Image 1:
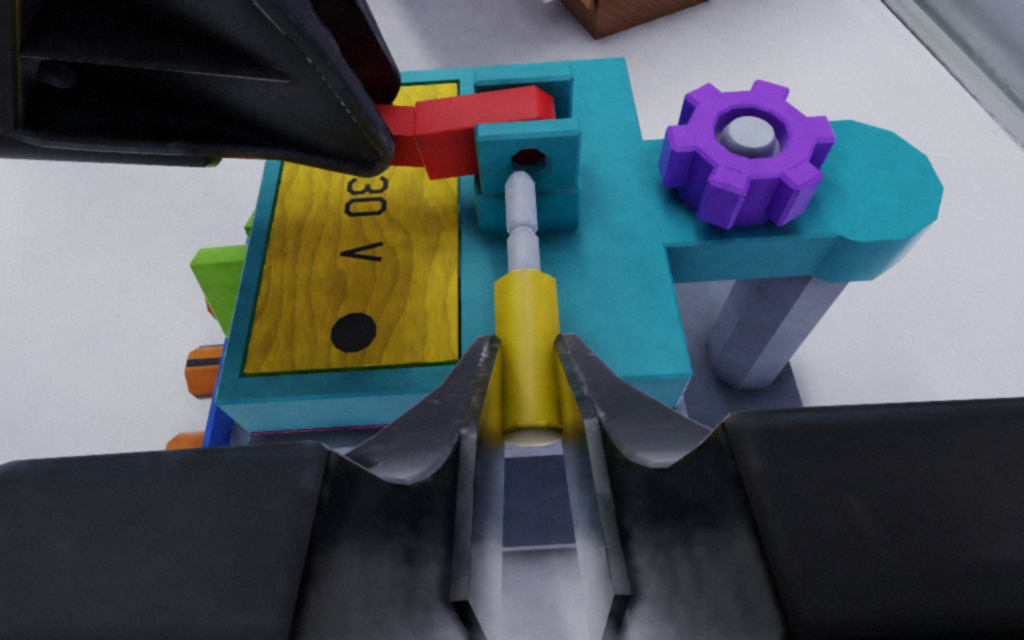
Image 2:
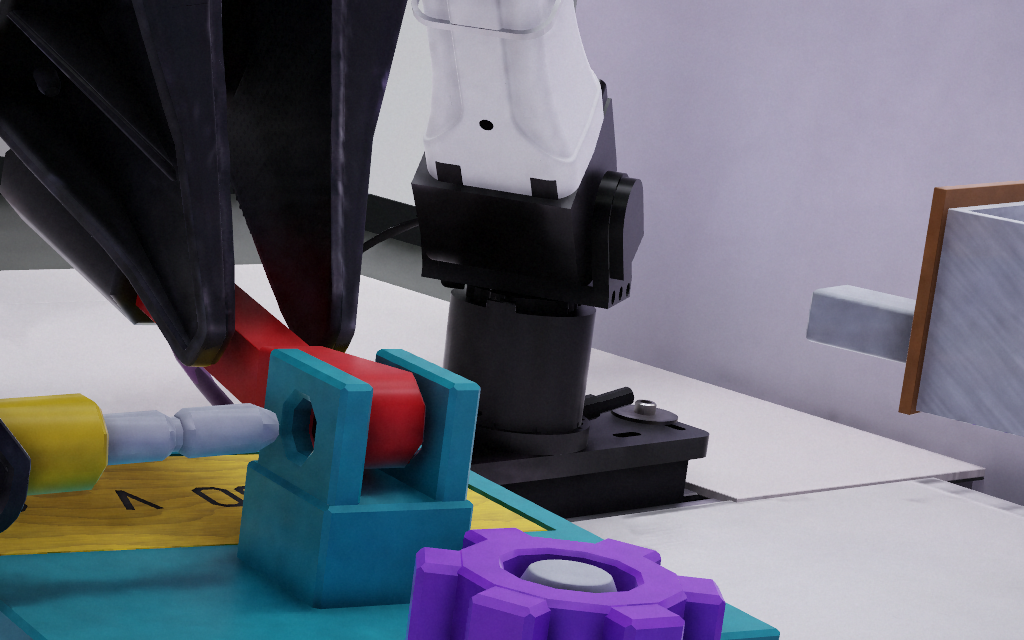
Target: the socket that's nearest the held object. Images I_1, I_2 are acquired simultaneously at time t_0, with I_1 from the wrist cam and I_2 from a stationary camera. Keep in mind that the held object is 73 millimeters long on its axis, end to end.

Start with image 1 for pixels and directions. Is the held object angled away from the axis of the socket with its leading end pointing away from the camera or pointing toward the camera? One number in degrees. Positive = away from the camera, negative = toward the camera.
-3
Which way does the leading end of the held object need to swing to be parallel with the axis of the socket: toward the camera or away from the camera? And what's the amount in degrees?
Away, 3 deg
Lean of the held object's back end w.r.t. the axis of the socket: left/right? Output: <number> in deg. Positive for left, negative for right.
0
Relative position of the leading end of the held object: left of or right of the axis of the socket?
Left
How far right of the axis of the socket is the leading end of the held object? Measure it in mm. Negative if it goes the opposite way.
-2.9
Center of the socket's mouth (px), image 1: (529, 165)
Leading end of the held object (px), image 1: (519, 176)
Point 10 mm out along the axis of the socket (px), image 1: (531, 193)
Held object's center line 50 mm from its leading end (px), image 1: (528, 343)
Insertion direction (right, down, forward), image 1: [-0.03, -0.86, 0.50]
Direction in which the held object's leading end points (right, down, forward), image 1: [-0.04, -0.89, 0.45]
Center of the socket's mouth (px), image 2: (298, 427)
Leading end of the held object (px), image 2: (273, 426)
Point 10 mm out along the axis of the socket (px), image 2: (246, 428)
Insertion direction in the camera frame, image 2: [0.84, 0.01, 0.54]
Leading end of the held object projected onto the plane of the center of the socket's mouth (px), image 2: (291, 425)
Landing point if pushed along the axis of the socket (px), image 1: (518, 167)
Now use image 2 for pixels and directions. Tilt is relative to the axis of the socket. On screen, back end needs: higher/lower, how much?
Higher, 3°
